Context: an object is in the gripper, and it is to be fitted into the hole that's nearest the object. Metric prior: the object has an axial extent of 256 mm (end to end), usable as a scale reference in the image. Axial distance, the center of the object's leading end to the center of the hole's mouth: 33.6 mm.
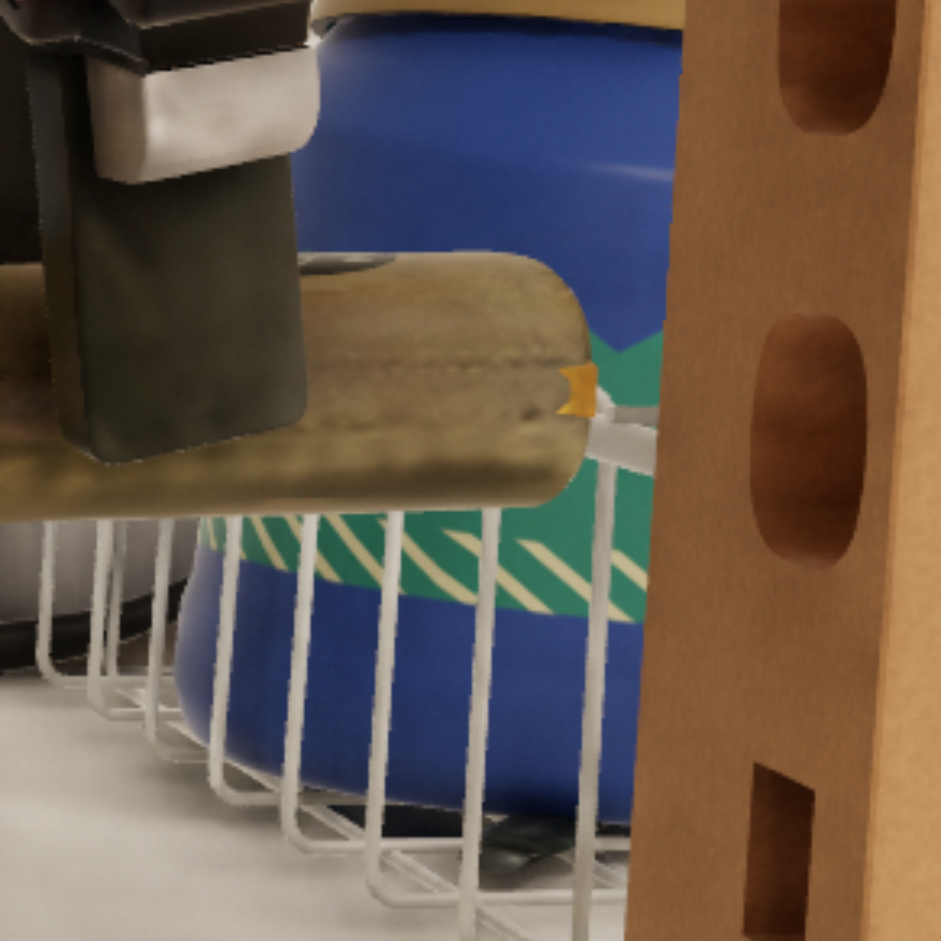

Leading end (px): [510, 378]
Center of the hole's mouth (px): [806, 438]
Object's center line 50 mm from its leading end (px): [58, 391]
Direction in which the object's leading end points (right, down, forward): [0.81, -0.03, 0.59]
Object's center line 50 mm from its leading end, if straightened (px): [18, 355]
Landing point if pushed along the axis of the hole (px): [817, 392]

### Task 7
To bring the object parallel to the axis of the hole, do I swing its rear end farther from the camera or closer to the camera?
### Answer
Farther

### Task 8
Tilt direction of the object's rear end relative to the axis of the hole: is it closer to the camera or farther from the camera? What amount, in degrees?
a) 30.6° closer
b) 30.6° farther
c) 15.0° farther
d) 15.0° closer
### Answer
d

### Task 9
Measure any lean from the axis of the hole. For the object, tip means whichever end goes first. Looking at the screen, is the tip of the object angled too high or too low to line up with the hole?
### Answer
Too high

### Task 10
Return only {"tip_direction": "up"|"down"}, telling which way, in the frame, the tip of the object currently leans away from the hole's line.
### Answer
{"tip_direction": "up"}

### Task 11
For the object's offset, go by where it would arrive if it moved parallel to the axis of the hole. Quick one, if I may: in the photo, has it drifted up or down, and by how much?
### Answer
Up, 4.9 mm

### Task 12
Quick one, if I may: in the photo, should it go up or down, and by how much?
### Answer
Down, 4.9 mm
